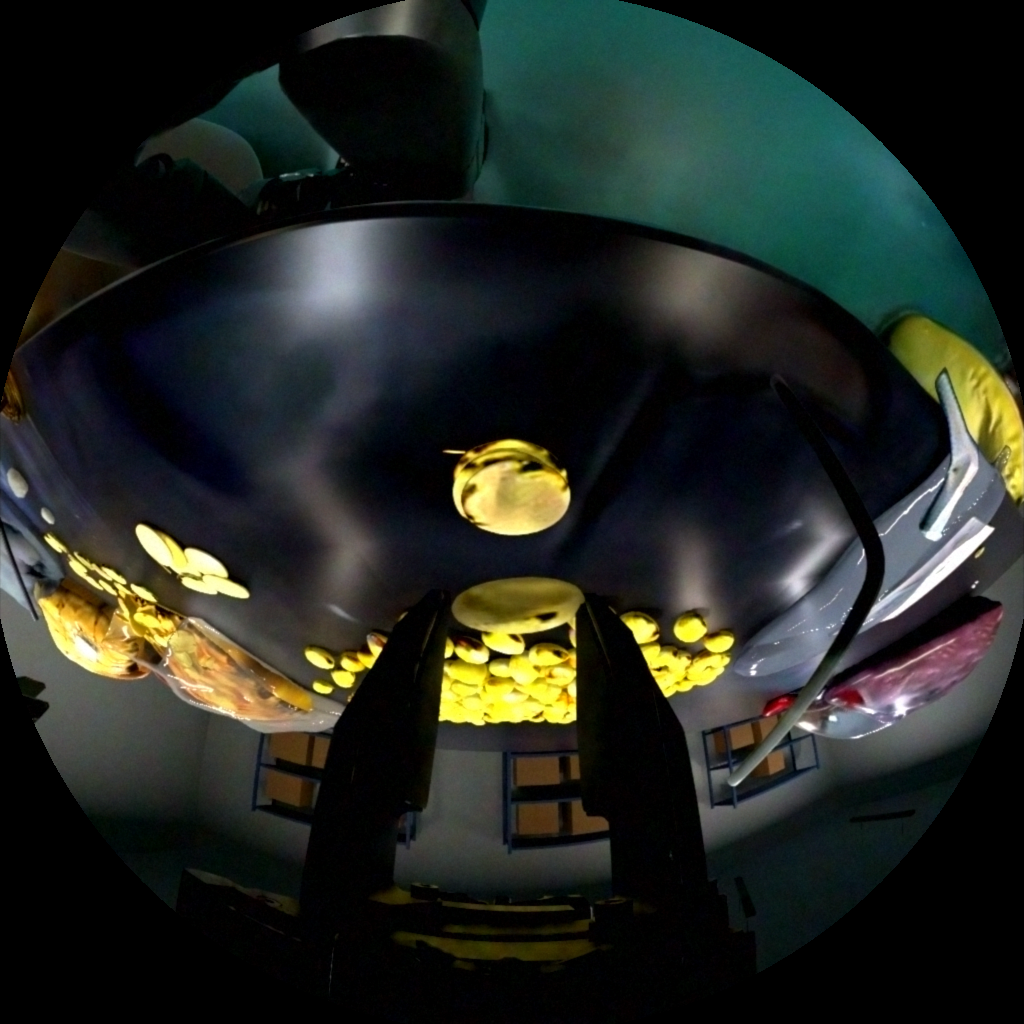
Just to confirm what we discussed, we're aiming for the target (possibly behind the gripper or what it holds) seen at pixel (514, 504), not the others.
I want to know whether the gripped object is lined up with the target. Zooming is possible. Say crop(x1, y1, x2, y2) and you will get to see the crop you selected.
crop(370, 390, 620, 640)
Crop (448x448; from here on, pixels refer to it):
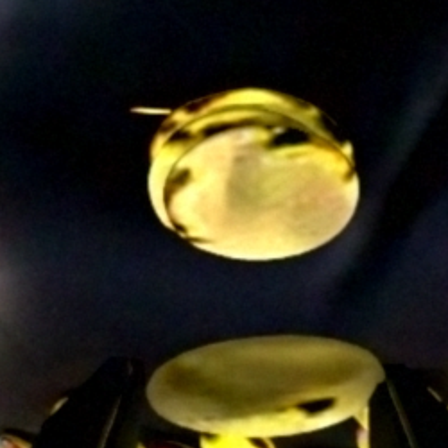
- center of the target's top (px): (259, 204)
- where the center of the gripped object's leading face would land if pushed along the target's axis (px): (261, 203)
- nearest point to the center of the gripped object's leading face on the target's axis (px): (262, 382)
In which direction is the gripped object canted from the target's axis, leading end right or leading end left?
left
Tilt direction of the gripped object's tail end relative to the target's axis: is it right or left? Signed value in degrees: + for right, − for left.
3
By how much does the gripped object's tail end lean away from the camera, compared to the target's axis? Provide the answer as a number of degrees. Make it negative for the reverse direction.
4
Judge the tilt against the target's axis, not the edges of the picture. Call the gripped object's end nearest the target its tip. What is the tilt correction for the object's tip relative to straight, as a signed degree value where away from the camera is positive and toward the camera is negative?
+4°
